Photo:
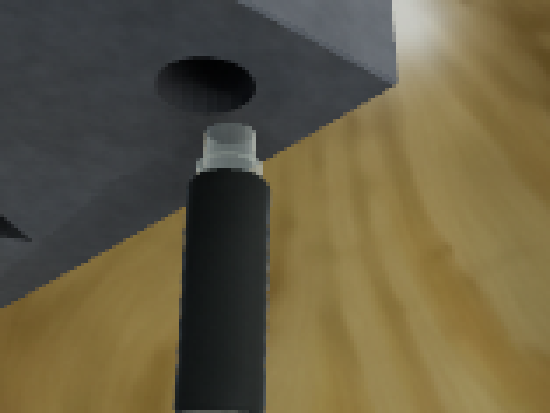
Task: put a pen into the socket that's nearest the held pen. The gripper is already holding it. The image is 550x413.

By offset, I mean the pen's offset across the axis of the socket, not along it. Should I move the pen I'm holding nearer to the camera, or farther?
I should move it nearer.
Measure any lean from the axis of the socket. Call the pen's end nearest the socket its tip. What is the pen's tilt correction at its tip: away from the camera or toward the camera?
The tip needs 6.8° away from the camera.
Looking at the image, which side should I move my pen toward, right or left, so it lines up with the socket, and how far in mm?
Left, 3.5 mm
